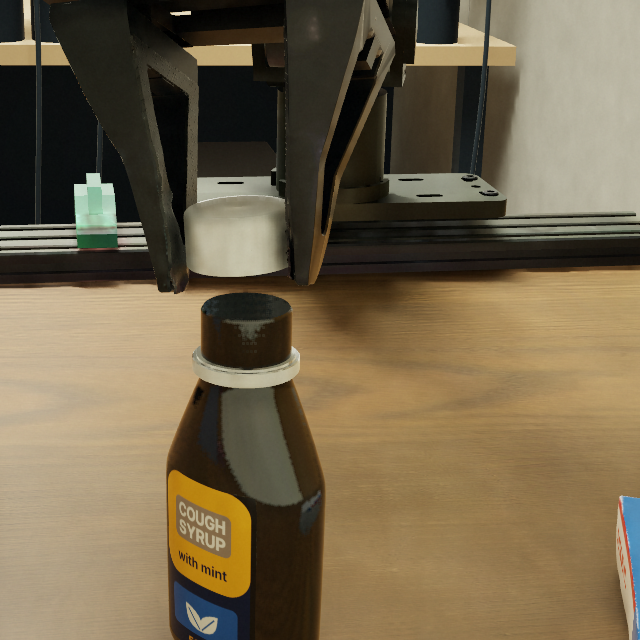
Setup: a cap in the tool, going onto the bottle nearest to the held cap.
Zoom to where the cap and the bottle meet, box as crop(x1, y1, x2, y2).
crop(150, 170, 350, 370)
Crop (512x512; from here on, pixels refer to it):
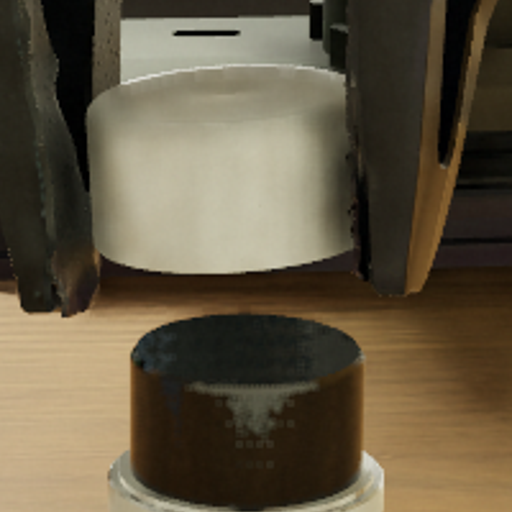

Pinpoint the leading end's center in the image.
x=236, y=234

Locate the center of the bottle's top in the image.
x=247, y=348

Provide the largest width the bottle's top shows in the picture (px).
233 px

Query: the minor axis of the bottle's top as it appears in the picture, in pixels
74 px

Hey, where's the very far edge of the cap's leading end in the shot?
x=237, y=198

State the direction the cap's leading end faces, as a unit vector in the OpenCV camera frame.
[0.05, 0.95, 0.31]

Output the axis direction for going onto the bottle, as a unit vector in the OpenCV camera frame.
[-0.03, 0.94, 0.33]

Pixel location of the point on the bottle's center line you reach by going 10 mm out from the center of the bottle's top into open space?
x=249, y=258

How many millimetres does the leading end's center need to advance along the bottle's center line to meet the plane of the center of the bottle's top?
11.2 mm

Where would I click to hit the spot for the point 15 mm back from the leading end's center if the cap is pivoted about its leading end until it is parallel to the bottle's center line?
x=237, y=98

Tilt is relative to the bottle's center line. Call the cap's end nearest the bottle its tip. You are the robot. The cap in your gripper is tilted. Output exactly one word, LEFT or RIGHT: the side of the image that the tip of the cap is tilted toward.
RIGHT

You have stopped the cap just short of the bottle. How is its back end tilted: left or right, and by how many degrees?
Left, 4.5°

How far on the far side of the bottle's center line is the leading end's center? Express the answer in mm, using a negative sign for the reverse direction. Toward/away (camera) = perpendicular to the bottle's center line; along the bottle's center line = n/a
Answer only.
4.7

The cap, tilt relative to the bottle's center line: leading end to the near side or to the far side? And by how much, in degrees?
Near side, 1.6 degrees

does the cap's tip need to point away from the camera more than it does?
yes
